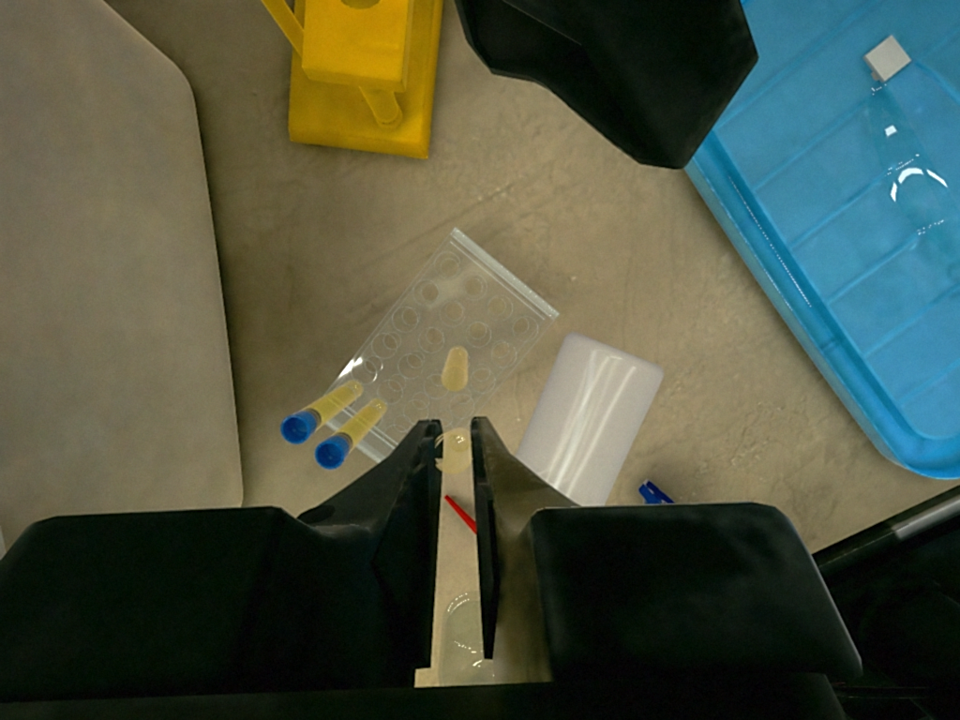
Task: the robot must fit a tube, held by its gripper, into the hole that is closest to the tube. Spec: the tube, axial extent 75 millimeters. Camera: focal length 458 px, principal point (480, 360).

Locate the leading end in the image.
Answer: (460, 440)

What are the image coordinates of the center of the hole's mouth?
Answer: (461, 406)

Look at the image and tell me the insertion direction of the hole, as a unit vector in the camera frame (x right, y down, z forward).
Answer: [-0.02, -0.15, 0.99]

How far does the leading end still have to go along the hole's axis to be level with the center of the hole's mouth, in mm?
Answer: Can't tell exactly from nearly end-on: probably 35 to 62 mm. A look from the side would help.

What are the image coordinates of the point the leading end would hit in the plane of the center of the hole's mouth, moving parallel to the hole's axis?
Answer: (461, 410)

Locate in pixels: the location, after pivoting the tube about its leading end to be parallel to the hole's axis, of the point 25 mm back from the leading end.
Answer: (459, 460)

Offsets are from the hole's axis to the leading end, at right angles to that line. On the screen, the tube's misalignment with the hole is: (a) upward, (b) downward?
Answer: (b) downward

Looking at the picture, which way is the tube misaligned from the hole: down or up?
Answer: Down

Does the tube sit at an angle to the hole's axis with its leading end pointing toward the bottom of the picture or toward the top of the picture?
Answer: down

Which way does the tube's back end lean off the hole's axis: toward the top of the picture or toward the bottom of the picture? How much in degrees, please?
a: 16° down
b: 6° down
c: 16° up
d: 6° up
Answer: c

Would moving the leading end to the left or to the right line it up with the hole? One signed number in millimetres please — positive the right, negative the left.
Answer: 0.0
